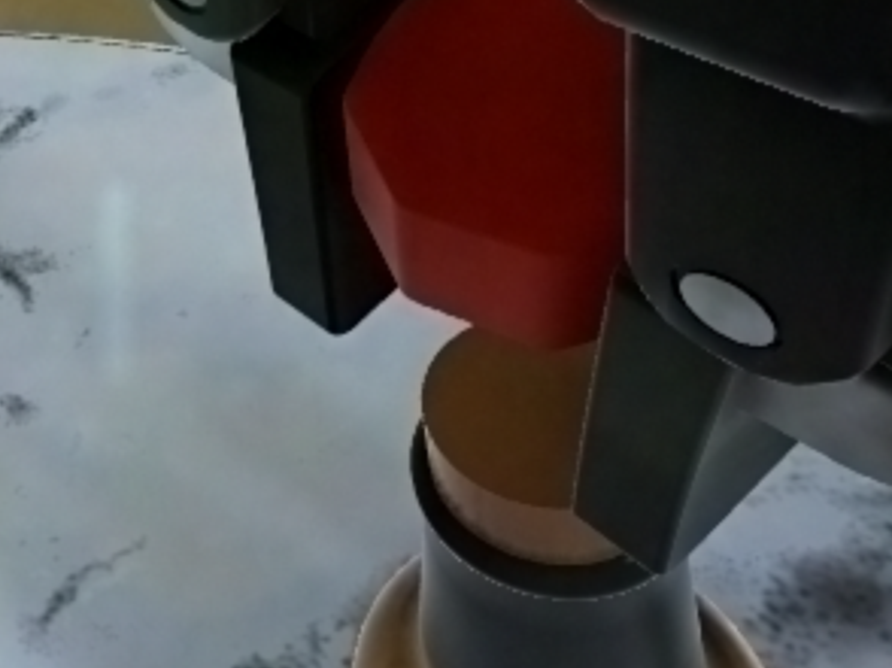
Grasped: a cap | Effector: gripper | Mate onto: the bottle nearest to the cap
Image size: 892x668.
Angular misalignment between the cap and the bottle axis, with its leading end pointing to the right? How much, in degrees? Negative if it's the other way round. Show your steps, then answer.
Leading end at (540, 192)
10 mm back along its center line: (540, 116)
If it were straight, that would be at (536, 100)
The difference has a component of 3.1 px to the right
At about 17.15 px/mm, that's 3.1 / 17.15 = 0.2 mm
Its back end leans asin(0.2 / 10) = 1° that way, so its leading end points to the left
=> -1
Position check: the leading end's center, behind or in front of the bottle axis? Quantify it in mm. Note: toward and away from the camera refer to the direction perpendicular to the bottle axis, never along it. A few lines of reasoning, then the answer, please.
Leading end at (540, 192), bottle at (542, 405)
Gap along the axis ≈ 36.7 mm
Pushed straight on, it lands at (550, 448)
Its miss has a component of 42.1 px toward the viewer
Scale that way ≈ 9.86 px/mm
Offset = 42.1 / 9.86 = 4.3 mm
=> 4.3 mm in front
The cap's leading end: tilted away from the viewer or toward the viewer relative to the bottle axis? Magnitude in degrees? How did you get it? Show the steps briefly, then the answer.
If it were straight, the cap would be seen about 38° from end-on
It's seen about 30° from end-on
Its back end leans 38 - 30 = 8° toward the viewer, so its leading end points away from the viewer
=> 8 degrees away
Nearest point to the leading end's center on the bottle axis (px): (530, 147)
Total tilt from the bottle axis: 8 degrees
